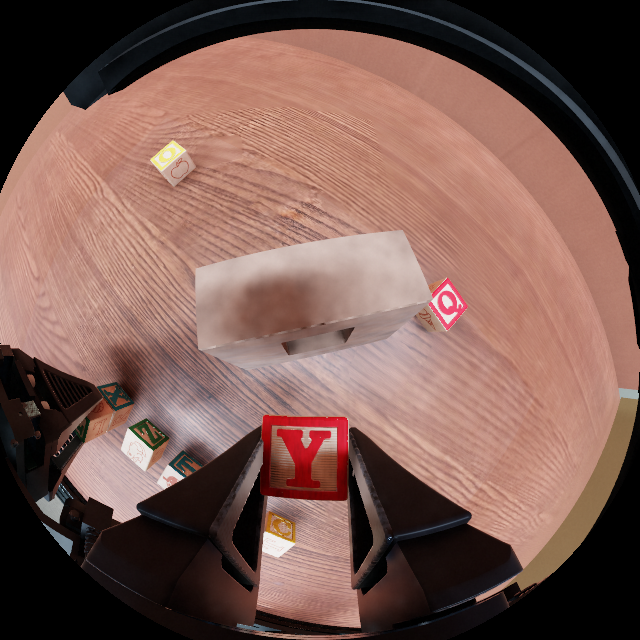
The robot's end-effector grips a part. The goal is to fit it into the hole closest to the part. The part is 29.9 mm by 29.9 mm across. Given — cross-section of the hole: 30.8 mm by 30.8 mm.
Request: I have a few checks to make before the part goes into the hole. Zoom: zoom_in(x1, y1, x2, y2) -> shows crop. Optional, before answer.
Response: zoom_in(140, 300, 420, 580)
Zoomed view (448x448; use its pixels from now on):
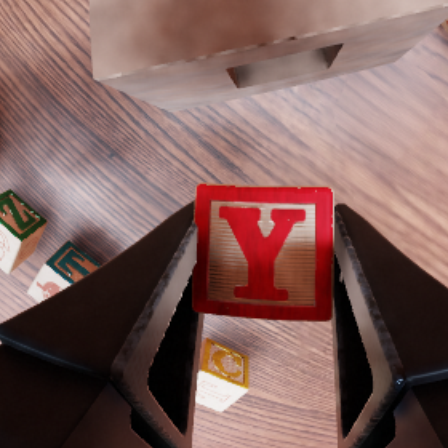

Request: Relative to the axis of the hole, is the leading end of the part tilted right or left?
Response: Right

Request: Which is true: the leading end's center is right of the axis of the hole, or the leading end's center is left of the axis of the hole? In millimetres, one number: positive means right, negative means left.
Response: -10.4

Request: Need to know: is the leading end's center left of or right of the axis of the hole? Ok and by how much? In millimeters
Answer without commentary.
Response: 10.4 mm left

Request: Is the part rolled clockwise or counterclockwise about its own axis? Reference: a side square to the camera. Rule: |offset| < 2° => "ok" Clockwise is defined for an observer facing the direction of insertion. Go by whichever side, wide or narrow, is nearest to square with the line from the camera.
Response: Counterclockwise

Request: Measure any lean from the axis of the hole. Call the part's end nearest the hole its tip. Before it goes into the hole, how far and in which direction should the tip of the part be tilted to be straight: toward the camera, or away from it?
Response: 8° toward the camera

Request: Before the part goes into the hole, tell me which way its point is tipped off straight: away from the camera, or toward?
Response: Away

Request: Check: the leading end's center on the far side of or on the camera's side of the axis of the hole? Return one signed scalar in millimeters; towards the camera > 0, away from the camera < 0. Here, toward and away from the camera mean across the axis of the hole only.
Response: 11.9

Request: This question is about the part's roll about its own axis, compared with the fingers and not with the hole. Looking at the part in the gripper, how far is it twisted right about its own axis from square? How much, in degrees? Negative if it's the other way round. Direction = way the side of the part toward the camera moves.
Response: -7

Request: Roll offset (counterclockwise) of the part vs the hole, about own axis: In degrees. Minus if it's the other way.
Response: 6

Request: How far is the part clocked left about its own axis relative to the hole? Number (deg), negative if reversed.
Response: 6

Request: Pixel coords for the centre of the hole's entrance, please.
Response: (284, 69)

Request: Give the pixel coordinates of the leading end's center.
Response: (271, 188)

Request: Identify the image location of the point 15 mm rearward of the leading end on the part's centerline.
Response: (270, 247)

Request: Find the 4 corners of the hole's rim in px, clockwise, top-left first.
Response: (225, 68), (344, 42), (328, 69), (237, 89)

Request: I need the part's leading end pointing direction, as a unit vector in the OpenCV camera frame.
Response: [0.01, -0.90, 0.44]

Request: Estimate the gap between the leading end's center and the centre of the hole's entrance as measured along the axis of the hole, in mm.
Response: 31.3

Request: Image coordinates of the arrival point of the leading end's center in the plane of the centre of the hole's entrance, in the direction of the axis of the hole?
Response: (245, 68)

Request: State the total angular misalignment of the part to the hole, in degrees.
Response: 16
